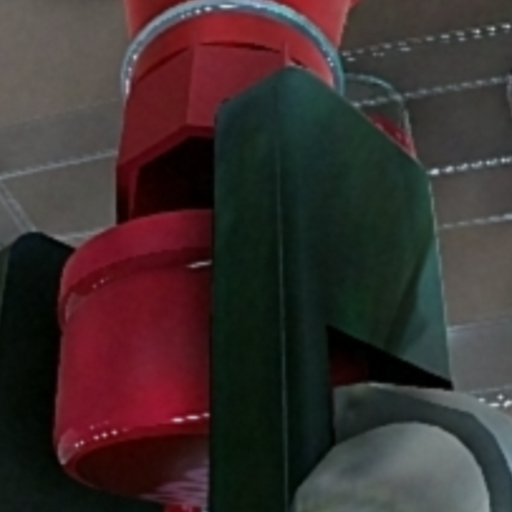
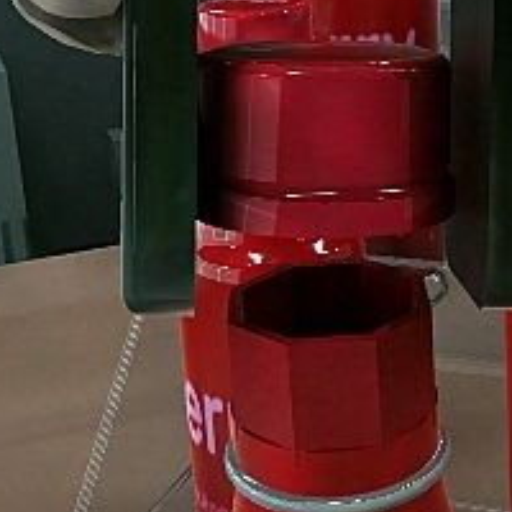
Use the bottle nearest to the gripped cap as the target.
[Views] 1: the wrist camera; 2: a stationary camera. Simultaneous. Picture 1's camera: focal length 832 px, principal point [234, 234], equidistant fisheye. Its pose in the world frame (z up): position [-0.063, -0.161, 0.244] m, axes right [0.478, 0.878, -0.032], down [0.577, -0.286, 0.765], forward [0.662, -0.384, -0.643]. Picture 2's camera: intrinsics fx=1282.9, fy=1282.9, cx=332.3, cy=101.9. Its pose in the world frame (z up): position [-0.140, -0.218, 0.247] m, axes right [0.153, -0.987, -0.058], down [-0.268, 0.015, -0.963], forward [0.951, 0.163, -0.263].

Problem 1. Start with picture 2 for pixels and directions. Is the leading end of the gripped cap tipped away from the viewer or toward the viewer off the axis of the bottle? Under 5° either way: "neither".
Toward
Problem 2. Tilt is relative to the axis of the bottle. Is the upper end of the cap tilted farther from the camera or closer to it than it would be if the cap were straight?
farther
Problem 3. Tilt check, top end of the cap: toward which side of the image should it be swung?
Left
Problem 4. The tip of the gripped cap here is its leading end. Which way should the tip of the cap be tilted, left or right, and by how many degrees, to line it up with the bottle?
Right, 4 degrees
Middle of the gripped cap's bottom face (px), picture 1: [218, 294]
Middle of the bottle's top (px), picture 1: [225, 209]
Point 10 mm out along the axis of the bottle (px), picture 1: [221, 288]
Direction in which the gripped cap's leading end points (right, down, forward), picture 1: [0.00, -0.85, 0.52]
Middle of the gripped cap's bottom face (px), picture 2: [321, 207]
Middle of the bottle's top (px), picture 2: [328, 298]
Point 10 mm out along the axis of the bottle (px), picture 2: [322, 214]
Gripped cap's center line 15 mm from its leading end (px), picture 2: [321, 72]
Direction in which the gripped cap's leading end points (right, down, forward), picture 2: [-0.01, 0.99, 0.12]
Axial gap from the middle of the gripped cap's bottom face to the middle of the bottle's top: 11.0 mm
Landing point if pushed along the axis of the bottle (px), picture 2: [327, 300]
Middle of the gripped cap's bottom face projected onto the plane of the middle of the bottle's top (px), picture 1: [223, 206]
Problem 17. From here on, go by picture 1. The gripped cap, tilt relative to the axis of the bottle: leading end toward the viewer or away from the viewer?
Toward
